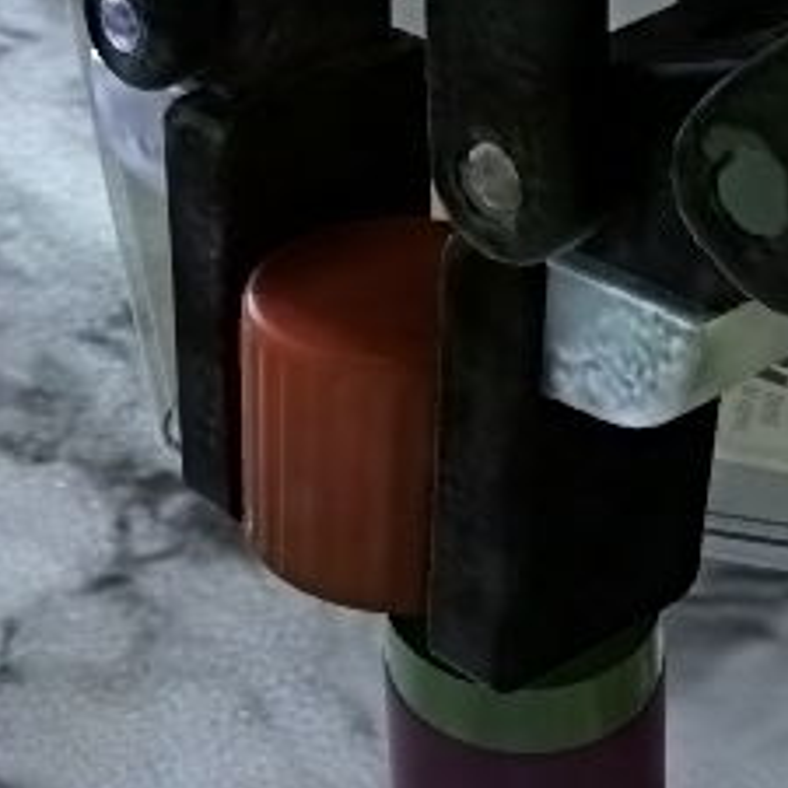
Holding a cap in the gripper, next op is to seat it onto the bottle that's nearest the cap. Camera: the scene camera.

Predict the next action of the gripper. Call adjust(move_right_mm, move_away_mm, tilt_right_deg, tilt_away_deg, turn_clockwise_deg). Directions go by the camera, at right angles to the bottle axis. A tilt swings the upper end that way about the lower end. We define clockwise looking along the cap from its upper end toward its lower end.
adjust(8.8, -4.0, -4, -11, 0)
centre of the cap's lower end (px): (398, 524)
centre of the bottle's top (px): (520, 587)
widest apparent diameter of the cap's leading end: 316 px
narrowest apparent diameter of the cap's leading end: 177 px
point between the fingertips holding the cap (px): (429, 538)
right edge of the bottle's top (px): (664, 585)
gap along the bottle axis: 3.2 mm
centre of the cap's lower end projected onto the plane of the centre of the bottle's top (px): (400, 551)
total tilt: 12°
